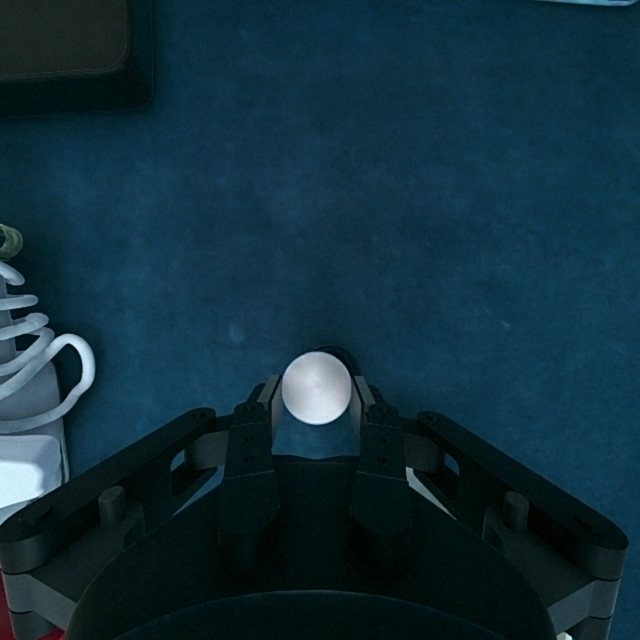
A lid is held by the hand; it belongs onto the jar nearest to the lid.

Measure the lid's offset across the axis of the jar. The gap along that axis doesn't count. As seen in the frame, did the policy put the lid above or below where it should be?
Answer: Below

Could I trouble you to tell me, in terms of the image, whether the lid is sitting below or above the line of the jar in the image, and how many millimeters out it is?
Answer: Below, 3 mm

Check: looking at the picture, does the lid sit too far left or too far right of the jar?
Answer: Too far left

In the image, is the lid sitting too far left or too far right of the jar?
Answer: Left

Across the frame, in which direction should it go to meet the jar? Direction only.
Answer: right
